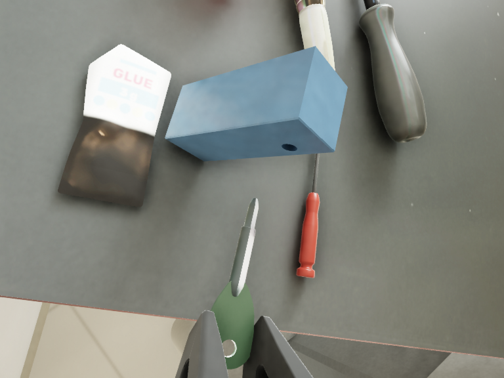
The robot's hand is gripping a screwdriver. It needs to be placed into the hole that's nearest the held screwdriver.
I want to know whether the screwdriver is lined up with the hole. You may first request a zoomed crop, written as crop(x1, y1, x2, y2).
crop(160, 110, 340, 290)
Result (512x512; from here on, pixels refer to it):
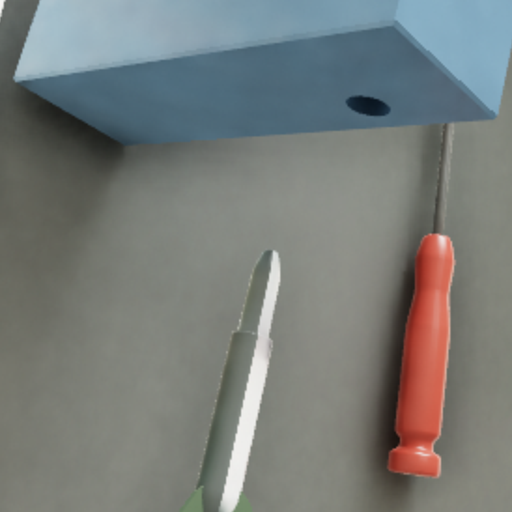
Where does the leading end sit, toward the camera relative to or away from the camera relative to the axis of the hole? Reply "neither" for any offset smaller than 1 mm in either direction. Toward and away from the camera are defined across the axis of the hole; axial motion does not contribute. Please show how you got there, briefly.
Leading end at (271, 251), hole at (368, 106)
Gap along the axis ≈ 23.6 mm
Pushed straight in, it lands at (310, 97)
Its miss has a component of 5.0 px away from the camera
Scale that way ≈ 2.76 px/mm
Offset = 5.0 / 2.76 = 1.8 mm
=> Away
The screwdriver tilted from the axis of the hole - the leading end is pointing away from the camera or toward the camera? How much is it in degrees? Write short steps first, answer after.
If it were straight, the screwdriver would be seen about 76° from end-on
It's seen about 70° from end-on
Its rear end leans 76 - 70 = 6° toward the camera, so its leading end points away from the camera
=> Away, 6 degrees
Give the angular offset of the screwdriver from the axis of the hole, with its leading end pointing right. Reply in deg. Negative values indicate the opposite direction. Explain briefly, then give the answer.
Leading end at (271, 251)
30 mm back along its center line: (222, 467)
If it were straight, that would be at (215, 467)
The difference has a component of 7.3 px right
At about 7.75 px/mm, that's 7.3 / 7.75 = 0.9 mm
Its rear end leans asin(0.9 / 30) = 2° that way, so its leading end points left
=> -2
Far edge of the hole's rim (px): (365, 114)
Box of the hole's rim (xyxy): [346, 95, 390, 116]
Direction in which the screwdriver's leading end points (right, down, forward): [0.21, -0.91, 0.36]
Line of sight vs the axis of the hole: 67 degrees
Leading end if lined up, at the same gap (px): (330, 262)
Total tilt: 6 degrees
